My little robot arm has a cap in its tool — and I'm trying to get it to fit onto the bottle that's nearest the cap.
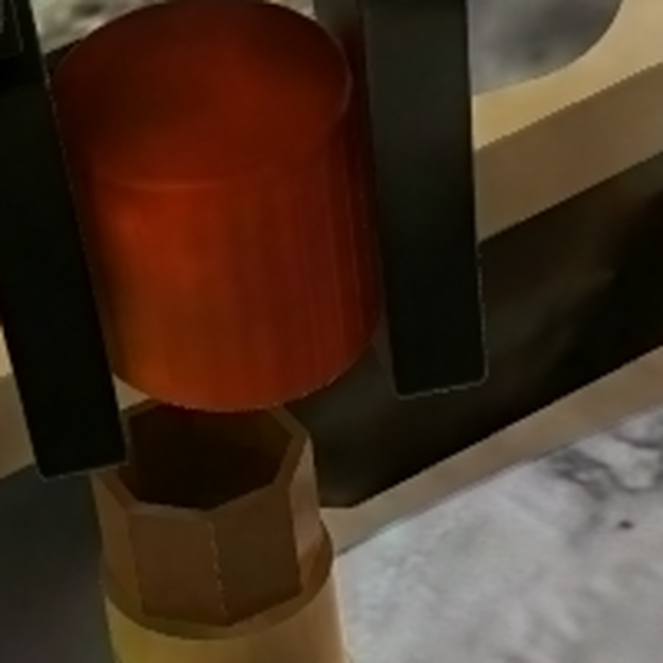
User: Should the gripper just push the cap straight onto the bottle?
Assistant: No. Tilt the cap's back end 10° farther from the camera, pivoting on its lower end. Shift the cap 4.3 mm left and 5.8 mm farther from the camera. Then push it straight on.
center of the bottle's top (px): (197, 449)
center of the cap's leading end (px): (228, 302)
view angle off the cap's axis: 44°
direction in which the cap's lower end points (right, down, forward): [0.17, 0.75, 0.64]
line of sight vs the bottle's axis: 51°
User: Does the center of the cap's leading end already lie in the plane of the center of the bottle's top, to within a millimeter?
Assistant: no
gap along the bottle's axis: 18.6 mm
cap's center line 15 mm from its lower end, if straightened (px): (205, 138)
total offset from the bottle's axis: 7.2 mm
